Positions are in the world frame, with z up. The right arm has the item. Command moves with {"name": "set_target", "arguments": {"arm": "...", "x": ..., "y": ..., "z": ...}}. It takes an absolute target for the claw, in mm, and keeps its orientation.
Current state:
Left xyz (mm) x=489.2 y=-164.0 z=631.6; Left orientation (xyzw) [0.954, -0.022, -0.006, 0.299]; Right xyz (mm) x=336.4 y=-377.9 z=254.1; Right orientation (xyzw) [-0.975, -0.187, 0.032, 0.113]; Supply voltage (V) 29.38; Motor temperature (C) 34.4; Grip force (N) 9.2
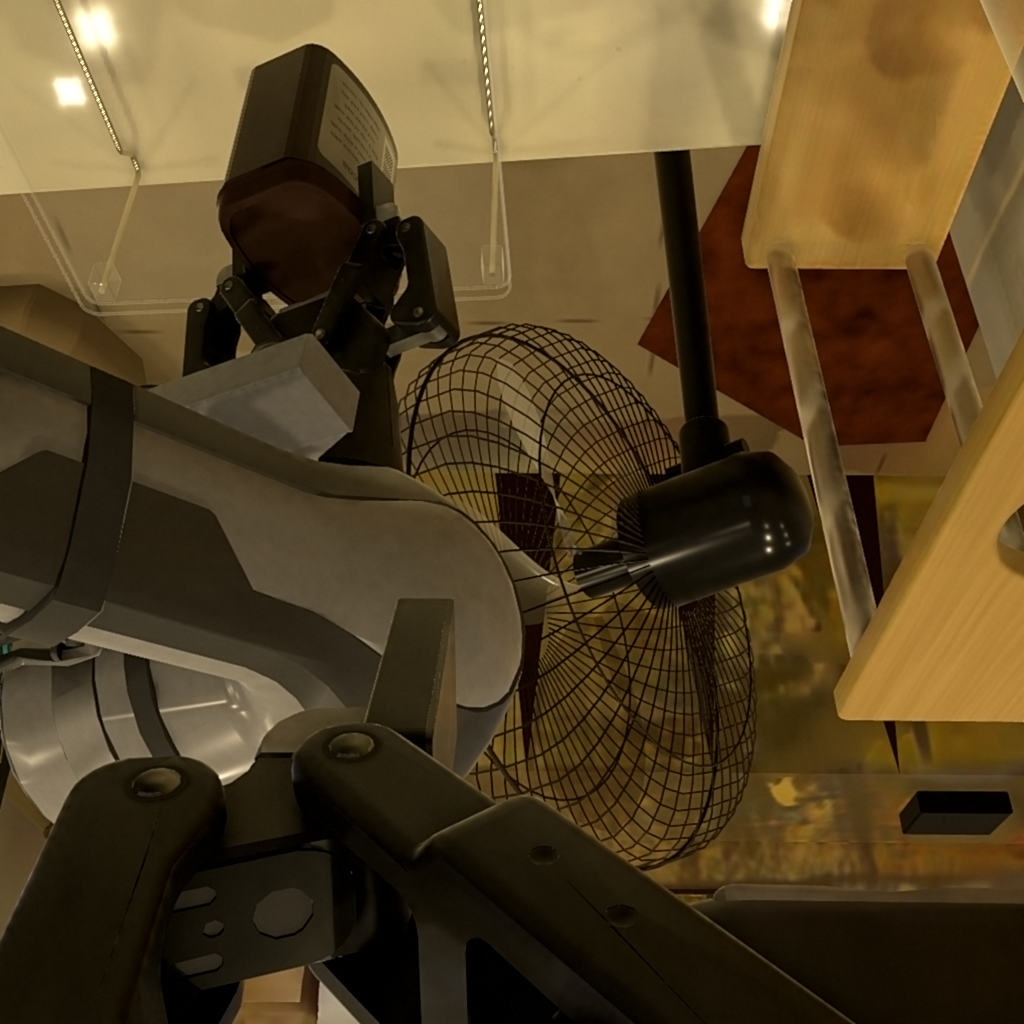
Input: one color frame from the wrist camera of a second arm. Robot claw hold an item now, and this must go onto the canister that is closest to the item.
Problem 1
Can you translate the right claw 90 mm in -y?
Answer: {"name": "set_target", "arguments": {"arm": "right", "x": 336.4, "y": -467.9, "z": 254.1}}
